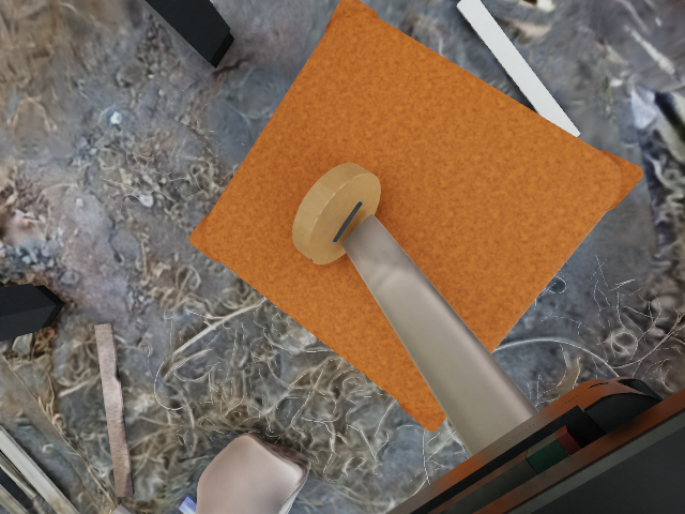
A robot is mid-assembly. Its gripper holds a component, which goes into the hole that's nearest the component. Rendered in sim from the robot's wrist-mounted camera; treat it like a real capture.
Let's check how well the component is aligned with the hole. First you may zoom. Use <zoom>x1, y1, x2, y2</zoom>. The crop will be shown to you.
<zoom>310, 180, 520, 390</zoom>
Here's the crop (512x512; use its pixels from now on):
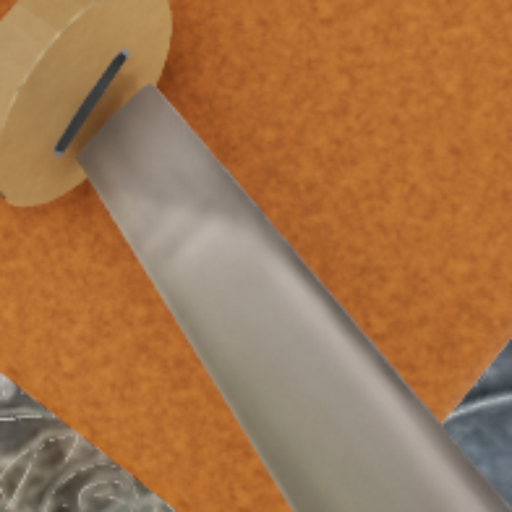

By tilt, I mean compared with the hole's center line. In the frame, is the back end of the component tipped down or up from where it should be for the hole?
down

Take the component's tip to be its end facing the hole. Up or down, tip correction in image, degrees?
Down 12°

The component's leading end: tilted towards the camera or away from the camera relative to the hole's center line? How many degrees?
away, 26°

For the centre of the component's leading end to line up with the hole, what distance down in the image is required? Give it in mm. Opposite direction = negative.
0

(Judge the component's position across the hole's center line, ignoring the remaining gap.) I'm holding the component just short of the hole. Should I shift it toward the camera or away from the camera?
I should shift it toward the camera.

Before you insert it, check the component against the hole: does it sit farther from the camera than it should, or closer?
Farther

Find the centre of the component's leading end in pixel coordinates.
(114, 123)

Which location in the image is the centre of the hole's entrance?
(89, 102)

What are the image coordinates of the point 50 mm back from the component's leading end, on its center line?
(202, 247)

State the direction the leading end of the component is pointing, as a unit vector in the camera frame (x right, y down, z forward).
[-0.35, -0.60, 0.72]

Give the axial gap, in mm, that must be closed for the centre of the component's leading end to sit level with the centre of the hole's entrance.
4 mm

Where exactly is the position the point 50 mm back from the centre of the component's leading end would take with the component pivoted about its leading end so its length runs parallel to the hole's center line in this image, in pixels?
(269, 235)

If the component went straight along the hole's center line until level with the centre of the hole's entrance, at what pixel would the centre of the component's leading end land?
(104, 115)

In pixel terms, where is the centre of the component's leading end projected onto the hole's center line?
(101, 111)
